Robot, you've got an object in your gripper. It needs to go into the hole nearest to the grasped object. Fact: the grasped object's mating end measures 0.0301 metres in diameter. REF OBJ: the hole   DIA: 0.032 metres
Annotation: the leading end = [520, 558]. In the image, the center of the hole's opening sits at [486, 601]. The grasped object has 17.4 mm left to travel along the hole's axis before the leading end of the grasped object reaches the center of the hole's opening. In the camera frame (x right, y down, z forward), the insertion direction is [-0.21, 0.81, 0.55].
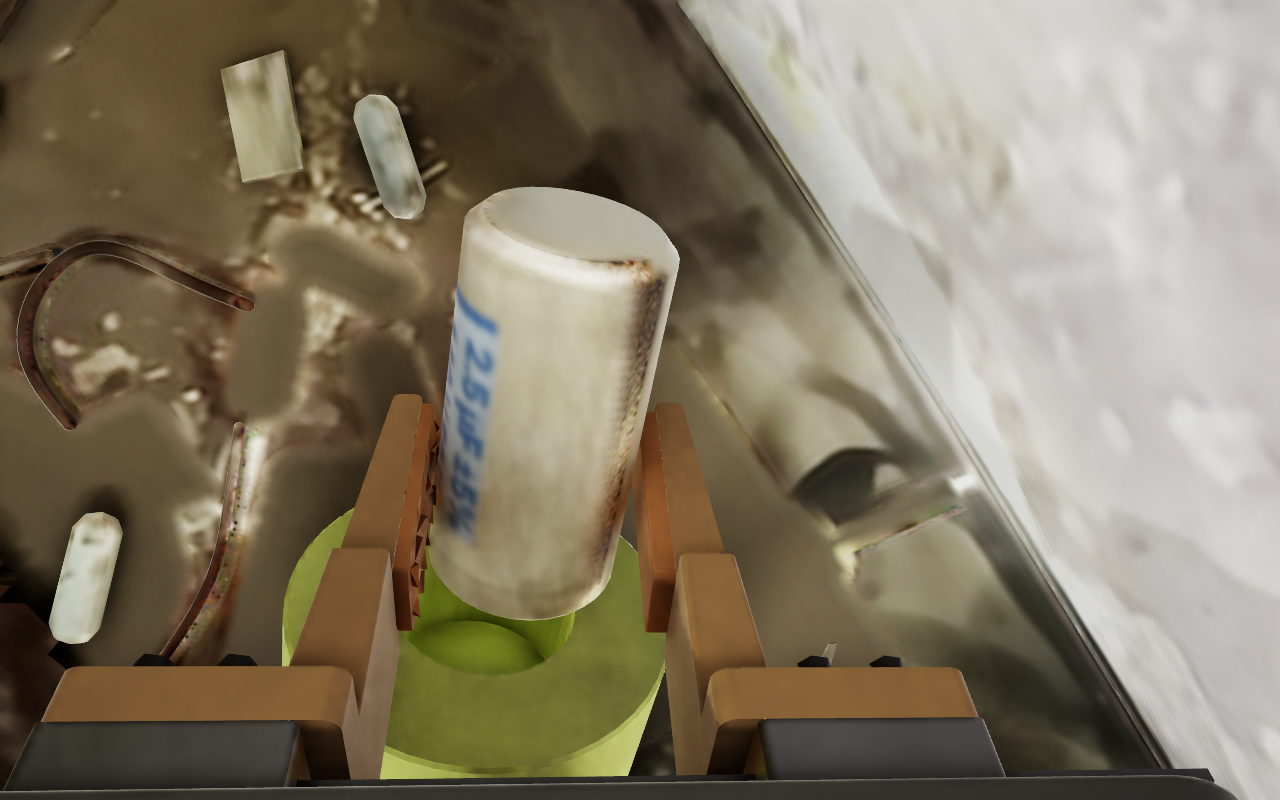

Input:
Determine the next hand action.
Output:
Tilt the object's back end 3° toward the camera, pivoting on its leading end. Move the object 4 mm left and 6 mm away from the camera. Then slide it straight in.
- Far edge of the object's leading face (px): [530, 502]
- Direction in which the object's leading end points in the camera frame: [-0.21, 0.84, 0.50]
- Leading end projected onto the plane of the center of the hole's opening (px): [506, 629]
